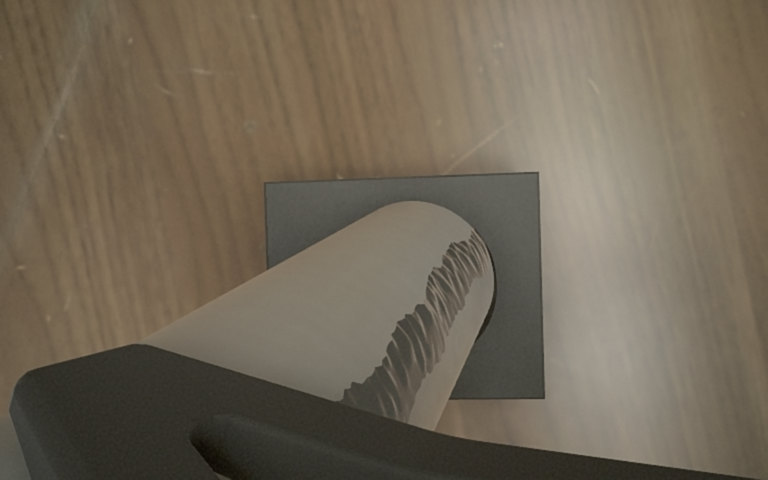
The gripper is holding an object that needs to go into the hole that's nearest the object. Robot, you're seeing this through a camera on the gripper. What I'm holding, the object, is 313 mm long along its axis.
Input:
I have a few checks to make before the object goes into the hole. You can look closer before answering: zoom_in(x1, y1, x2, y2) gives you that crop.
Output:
zoom_in(190, 110, 510, 430)
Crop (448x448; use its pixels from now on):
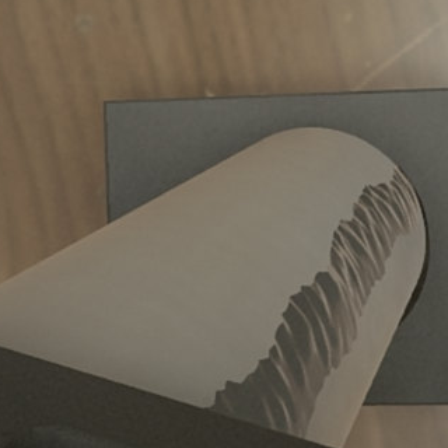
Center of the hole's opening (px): (316, 249)
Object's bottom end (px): (313, 237)

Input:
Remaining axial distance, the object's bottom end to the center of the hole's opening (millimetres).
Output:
Hard to tell when looking along the axis: about 0 to 18 mm. A look from the side would settle it.
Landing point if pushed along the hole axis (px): (316, 234)

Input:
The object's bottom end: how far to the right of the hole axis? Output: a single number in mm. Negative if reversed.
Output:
-0.1

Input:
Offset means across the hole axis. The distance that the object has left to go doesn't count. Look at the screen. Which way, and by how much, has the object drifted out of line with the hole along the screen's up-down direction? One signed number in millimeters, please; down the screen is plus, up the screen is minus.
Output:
-3.1 mm

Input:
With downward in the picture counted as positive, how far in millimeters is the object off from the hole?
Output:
-3.1 mm

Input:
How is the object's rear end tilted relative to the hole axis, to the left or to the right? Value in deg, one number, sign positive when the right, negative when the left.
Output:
-9

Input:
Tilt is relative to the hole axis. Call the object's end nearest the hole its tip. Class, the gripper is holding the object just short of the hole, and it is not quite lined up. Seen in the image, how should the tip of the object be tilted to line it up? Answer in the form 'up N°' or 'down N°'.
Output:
down 10°
